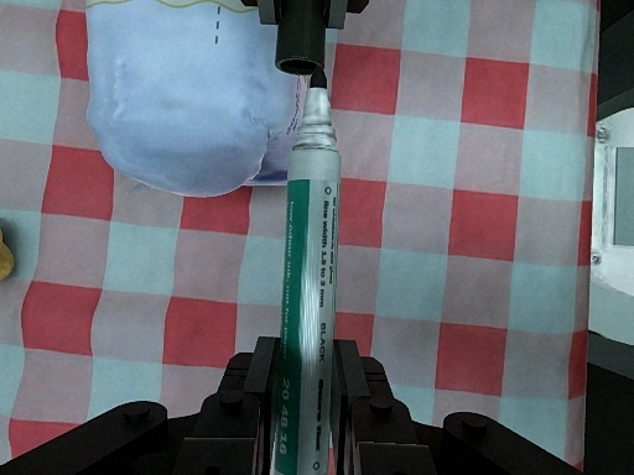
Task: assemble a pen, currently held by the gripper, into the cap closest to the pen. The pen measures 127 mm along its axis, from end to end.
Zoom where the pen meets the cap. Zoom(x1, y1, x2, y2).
zoom(240, 0, 410, 170)
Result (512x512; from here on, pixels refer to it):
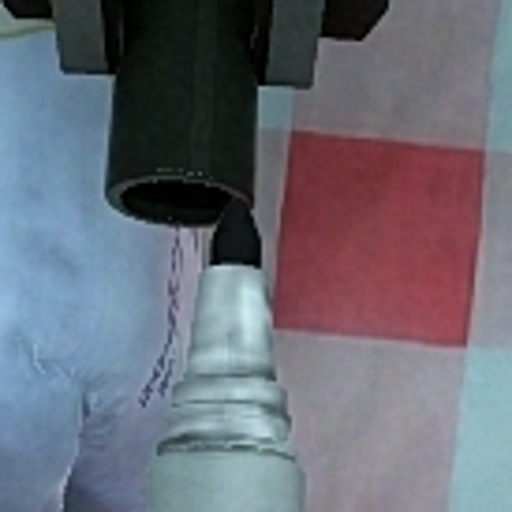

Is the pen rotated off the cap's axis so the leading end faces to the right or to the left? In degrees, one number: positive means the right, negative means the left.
-0.6

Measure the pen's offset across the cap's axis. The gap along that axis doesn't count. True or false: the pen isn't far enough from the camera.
True

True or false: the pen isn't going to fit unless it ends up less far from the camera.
False
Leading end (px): (238, 200)
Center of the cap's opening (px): (179, 202)
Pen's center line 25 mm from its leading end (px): (227, 449)
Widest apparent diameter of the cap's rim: 118 px
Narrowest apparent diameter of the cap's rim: 41 px
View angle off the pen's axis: 69.6 degrees
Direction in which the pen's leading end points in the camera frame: [0.04, -1.00, 0.04]
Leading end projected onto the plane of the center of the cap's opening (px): (240, 160)
